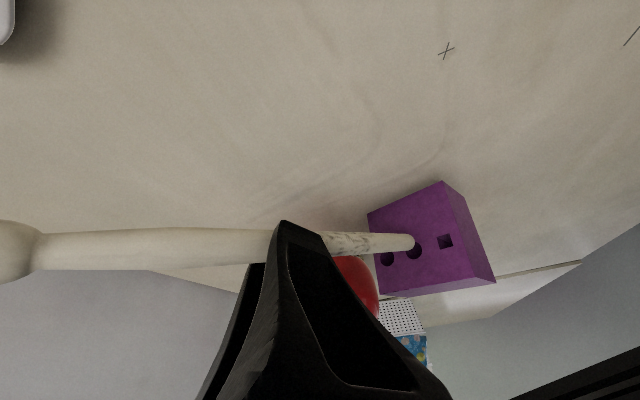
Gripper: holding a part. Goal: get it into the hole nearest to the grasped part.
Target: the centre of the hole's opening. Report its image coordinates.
x=413, y=250
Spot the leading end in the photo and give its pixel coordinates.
x=407, y=242
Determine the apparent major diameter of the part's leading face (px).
16 px
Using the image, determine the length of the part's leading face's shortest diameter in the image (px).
15 px
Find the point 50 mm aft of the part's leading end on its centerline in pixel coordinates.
x=378, y=242
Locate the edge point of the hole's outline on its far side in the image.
x=406, y=247
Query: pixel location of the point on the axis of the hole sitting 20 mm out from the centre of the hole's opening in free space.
x=401, y=246
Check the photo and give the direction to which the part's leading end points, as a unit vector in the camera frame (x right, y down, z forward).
[0.67, 0.11, 0.73]
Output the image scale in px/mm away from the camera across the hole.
1.1
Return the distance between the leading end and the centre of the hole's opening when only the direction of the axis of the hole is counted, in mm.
16.9 mm
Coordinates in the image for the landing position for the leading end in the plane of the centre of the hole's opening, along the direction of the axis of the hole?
x=417, y=245
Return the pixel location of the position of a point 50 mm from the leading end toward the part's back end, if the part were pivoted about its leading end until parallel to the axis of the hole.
x=371, y=229
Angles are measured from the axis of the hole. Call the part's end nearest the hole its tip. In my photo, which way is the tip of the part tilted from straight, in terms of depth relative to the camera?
Away from the camera
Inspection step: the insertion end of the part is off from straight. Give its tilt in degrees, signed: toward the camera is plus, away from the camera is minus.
-9.3°
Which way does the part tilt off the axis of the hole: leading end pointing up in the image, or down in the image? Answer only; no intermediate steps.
up
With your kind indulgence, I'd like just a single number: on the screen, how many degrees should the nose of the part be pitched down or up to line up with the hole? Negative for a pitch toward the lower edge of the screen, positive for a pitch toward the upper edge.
-8.9°
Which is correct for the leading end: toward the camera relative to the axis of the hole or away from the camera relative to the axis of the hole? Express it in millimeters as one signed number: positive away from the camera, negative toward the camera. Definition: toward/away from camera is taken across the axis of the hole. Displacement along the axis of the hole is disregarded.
-2.5
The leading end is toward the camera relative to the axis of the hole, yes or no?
yes
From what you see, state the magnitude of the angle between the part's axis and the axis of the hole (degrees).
12.9°
